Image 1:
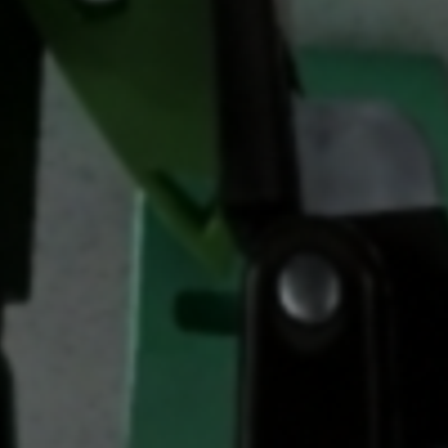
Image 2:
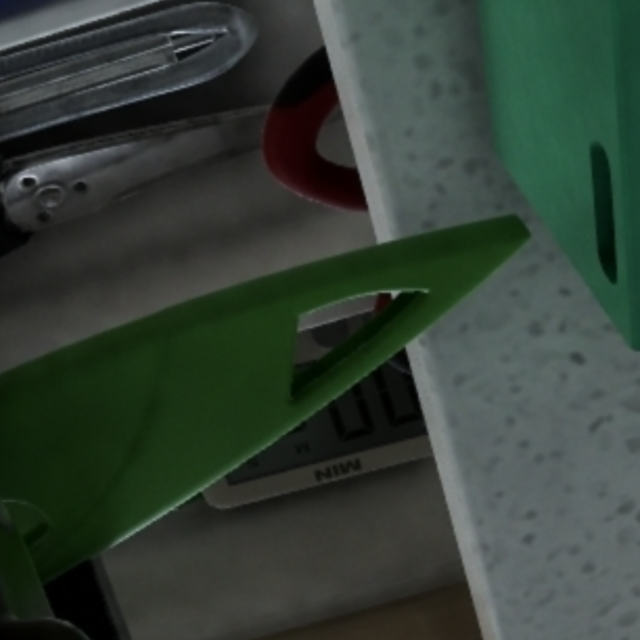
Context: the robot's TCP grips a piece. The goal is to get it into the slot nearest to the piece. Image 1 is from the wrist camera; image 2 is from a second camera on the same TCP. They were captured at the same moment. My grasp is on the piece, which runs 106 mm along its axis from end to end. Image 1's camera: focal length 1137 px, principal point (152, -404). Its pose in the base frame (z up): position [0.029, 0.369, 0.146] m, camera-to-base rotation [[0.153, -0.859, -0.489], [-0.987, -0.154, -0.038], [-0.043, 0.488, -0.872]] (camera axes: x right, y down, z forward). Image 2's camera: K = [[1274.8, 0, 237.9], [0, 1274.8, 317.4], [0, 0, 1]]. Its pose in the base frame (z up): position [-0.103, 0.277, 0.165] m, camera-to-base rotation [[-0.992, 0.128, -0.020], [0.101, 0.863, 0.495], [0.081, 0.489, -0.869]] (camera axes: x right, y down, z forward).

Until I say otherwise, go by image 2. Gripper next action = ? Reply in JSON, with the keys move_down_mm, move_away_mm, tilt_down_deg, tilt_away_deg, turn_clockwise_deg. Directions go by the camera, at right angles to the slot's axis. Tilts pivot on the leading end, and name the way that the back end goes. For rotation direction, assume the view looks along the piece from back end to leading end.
{"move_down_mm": 0.4, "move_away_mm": -2.6, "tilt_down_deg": -14, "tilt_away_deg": -3, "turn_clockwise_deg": 0}
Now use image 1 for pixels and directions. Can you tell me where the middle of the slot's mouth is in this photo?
(225, 313)
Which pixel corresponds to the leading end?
(223, 266)
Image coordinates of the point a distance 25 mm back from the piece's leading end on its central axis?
(195, 172)
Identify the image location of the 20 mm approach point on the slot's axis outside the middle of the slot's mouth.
(236, 233)
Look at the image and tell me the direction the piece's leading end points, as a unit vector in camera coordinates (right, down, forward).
[0.19, 0.83, 0.53]
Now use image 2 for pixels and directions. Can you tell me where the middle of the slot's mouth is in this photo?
(603, 212)
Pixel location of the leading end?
(524, 225)
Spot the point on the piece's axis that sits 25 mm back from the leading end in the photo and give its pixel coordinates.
(308, 331)
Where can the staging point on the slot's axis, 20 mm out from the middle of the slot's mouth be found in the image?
(411, 255)
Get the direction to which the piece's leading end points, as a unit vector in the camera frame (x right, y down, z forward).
[0.89, -0.44, -0.09]
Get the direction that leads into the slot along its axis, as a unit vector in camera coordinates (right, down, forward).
[0.98, -0.21, -0.03]
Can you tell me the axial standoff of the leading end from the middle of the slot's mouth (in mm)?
7.6
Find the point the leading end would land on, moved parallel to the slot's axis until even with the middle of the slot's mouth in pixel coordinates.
(596, 209)
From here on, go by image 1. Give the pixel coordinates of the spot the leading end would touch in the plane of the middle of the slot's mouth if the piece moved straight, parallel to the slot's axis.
(219, 295)
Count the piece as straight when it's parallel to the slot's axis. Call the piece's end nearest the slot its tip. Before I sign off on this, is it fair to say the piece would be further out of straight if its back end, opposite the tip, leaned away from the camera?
No
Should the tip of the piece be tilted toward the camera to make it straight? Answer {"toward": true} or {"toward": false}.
{"toward": true}
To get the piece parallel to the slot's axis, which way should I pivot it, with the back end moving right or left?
right
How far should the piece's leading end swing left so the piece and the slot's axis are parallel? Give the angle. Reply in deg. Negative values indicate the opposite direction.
13
